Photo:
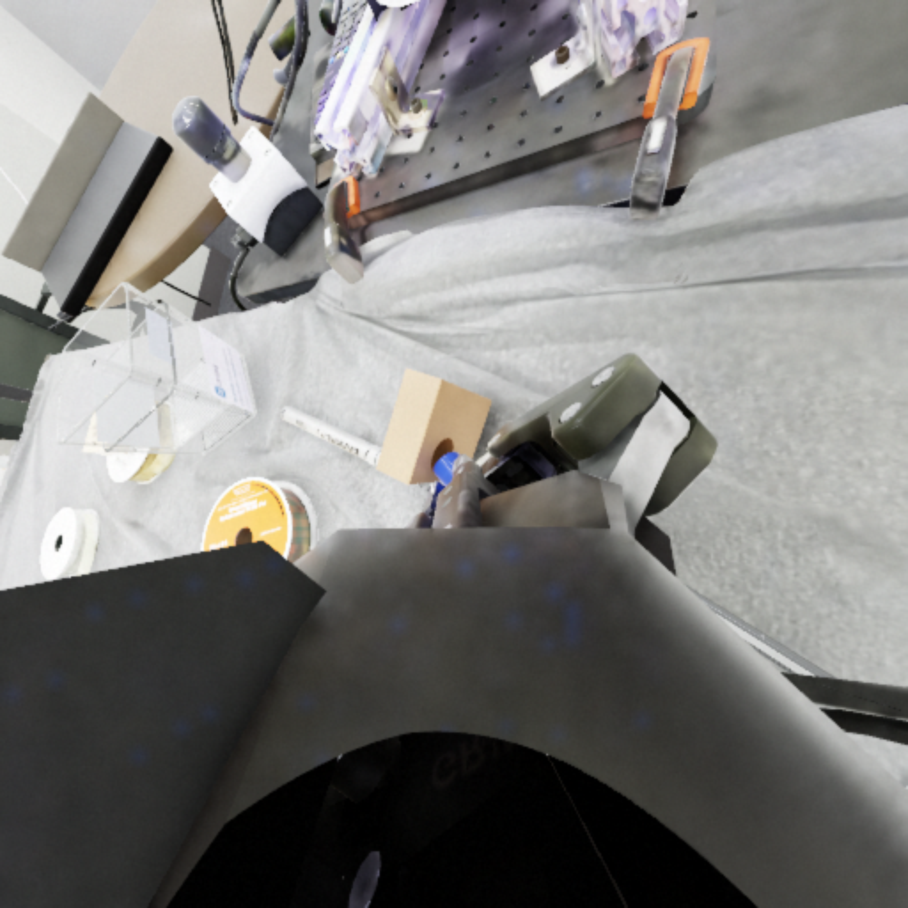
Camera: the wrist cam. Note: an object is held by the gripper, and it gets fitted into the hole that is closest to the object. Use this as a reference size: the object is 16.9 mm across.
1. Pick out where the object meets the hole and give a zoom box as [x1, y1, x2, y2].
[330, 380, 510, 560]
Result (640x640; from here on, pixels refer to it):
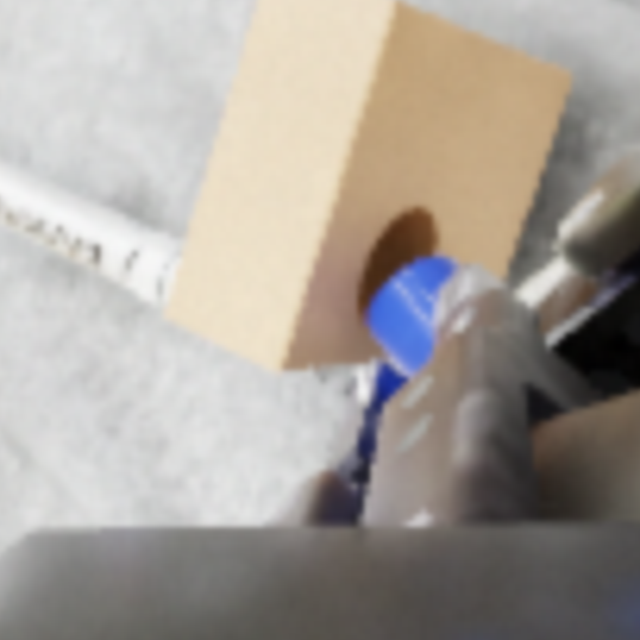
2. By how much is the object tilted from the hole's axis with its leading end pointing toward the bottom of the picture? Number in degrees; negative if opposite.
-23
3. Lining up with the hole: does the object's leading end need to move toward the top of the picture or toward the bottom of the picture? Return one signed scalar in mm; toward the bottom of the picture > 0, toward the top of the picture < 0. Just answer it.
-2.7
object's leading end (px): [413, 296]
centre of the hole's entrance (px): [399, 270]
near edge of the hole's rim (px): [368, 256]
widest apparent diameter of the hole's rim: 133 px
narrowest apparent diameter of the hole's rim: 63 px
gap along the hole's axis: 5.5 mm
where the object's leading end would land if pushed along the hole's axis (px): [384, 283]
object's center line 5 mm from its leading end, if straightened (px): [440, 308]
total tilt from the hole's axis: 24°
